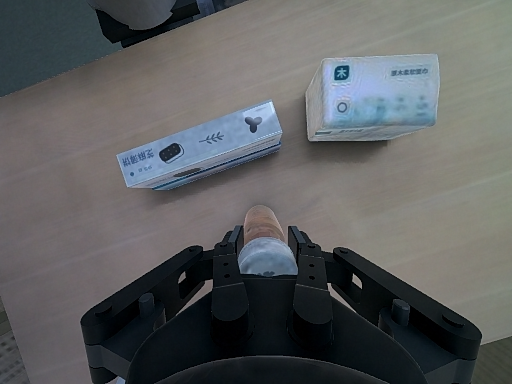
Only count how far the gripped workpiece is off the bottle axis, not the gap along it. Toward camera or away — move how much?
3.2 mm away from the camera.
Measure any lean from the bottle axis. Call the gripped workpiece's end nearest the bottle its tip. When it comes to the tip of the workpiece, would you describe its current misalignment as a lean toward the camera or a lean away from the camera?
Toward
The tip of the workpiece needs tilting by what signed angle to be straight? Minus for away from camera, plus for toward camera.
-8°
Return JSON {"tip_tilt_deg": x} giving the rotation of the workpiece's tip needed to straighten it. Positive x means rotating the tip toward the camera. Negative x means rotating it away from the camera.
{"tip_tilt_deg": -8}
